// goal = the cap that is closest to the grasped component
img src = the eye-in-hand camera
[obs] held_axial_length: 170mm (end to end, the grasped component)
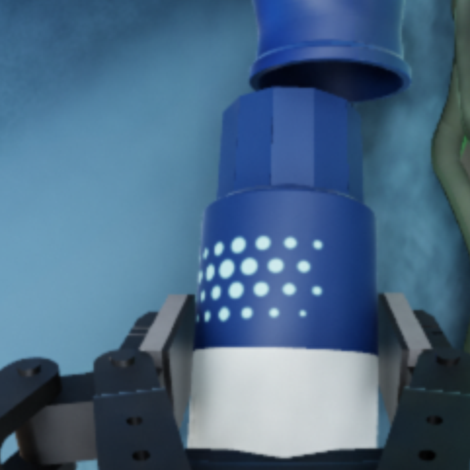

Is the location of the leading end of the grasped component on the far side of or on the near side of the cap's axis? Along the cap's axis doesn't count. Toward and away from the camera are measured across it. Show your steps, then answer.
Leading end at (291, 121), cap at (330, 84)
Gap along the axis ≈ 10.1 mm
Pushed straight in, it lands at (291, 89)
Its miss has a component of 5.0 px to the far side
Scale that way ≈ 0.92 px/mm
Offset = 5.0 / 0.92 = 5.4 mm
So: Far side

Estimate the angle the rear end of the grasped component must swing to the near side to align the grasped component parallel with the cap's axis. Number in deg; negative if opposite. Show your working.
If it were straight, the grasped component would be seen about 77° from end-on
It's seen about 62° from end-on
Its rear end leans 77 - 62 = 15° to the near side, so its leading end points to the far side
So: -15

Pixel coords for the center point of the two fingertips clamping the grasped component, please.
(285, 334)

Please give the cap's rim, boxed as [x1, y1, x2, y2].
[257, 61, 403, 102]

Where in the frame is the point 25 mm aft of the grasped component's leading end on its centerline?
(289, 199)

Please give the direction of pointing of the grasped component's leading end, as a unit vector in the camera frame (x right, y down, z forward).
[0.04, -0.94, 0.33]

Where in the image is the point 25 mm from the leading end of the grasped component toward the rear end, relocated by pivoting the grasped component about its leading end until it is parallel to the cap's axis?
(290, 204)
